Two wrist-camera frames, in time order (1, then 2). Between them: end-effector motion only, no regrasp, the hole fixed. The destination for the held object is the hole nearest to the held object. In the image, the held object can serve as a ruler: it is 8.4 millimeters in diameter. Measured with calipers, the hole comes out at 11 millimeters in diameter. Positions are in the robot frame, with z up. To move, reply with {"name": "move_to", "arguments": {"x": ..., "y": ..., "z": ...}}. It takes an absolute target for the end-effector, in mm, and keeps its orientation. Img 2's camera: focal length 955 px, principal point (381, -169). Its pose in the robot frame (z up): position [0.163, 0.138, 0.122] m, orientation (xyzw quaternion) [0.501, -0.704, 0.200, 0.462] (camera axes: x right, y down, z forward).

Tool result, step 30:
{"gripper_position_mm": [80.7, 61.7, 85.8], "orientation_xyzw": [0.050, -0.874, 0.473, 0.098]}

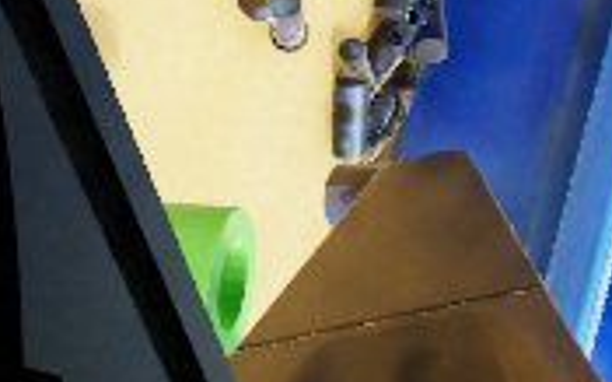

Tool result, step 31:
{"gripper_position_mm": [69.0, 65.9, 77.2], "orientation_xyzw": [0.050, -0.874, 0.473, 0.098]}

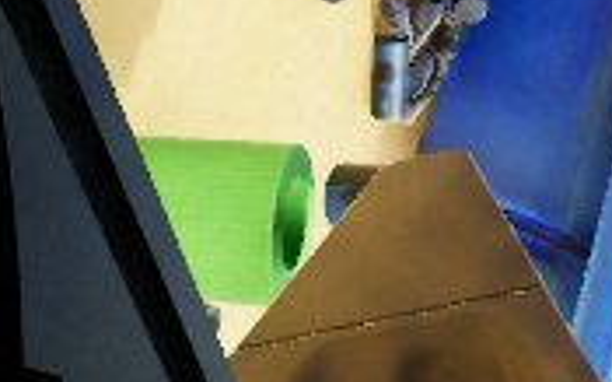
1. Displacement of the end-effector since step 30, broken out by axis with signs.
[-11.7, 4.2, -8.6]

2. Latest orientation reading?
[0.050, -0.874, 0.473, 0.098]
